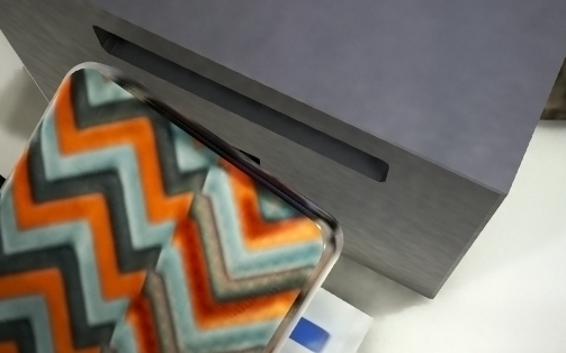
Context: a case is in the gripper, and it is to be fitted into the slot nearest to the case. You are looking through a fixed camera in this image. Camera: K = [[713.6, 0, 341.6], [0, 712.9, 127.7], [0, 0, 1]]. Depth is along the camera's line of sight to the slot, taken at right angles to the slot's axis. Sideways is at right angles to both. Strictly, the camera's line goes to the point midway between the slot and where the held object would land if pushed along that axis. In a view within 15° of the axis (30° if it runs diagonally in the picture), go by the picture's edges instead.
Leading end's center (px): x=213, y=137
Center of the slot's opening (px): x=236, y=103
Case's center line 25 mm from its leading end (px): x=161, y=224
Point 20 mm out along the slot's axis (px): x=193, y=169
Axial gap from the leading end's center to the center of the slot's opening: 10.6 mm
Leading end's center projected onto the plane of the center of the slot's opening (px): x=235, y=103
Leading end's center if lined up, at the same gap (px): x=214, y=138
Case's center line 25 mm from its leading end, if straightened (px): x=155, y=226
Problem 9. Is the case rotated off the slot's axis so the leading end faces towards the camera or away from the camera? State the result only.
Towards
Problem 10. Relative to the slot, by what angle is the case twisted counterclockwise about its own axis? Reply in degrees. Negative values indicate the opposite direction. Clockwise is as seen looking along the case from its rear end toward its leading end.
4
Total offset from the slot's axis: 0.3 mm
